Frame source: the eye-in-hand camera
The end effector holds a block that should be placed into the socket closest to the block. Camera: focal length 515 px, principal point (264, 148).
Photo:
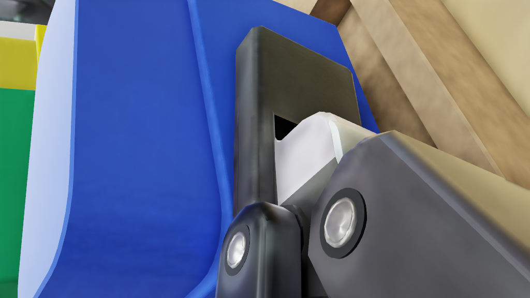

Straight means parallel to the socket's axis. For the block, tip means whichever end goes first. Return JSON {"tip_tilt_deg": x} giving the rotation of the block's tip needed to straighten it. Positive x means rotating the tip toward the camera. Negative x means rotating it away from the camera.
{"tip_tilt_deg": 3}
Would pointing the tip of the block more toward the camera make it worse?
No
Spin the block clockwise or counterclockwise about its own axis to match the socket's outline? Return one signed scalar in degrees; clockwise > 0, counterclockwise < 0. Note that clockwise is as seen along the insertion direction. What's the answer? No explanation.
-1
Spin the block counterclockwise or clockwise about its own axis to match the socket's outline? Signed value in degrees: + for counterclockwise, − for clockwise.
+1
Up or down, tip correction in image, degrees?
Up 9°
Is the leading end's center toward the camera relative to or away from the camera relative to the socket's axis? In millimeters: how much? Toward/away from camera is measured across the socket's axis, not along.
3 mm toward
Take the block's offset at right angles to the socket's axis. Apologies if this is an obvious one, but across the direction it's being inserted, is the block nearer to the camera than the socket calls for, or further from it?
nearer
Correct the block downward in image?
No
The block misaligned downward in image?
Yes
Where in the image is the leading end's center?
(331, 171)
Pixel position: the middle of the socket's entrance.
(348, 120)
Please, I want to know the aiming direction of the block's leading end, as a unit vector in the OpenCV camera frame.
[0.83, 0.18, 0.52]
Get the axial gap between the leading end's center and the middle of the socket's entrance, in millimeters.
6
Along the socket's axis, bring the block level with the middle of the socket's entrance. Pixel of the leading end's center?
(354, 171)
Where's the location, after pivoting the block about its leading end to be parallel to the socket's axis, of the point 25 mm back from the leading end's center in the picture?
(226, 170)
